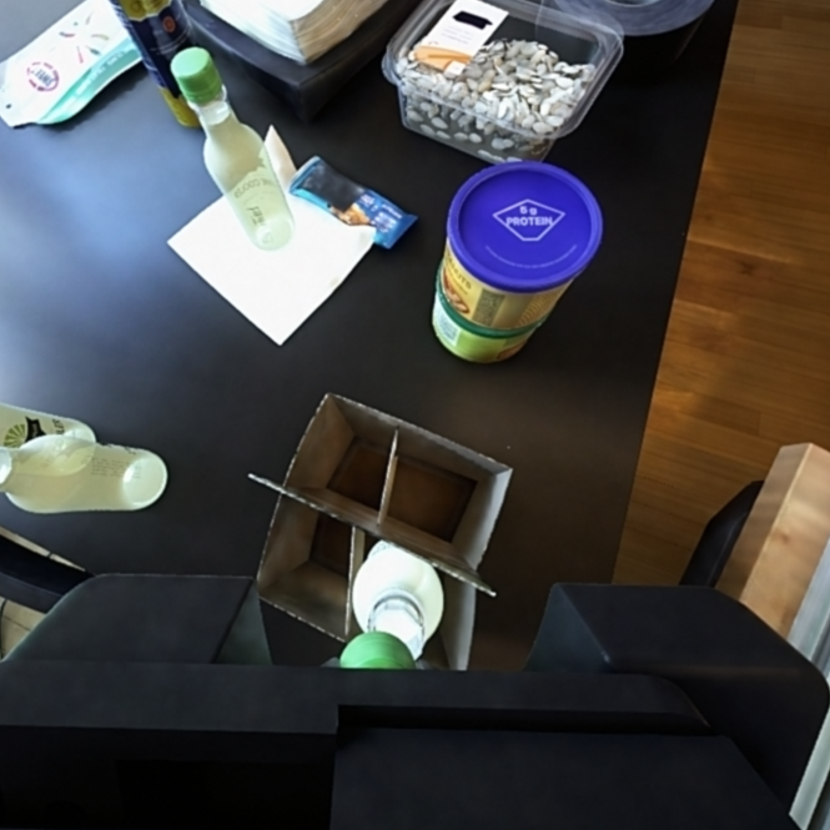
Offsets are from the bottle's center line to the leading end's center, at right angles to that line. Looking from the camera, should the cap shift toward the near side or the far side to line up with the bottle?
Near side
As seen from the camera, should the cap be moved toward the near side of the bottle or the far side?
near
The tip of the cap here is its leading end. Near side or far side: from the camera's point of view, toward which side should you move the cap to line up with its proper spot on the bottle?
Near side
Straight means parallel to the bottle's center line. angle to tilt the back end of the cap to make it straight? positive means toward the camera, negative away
+6°
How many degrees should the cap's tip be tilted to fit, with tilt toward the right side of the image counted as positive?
7°
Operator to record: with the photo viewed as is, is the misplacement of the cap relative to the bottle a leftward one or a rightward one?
Leftward
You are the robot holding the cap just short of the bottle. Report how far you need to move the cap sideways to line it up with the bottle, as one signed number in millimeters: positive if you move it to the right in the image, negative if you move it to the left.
+4.8 mm
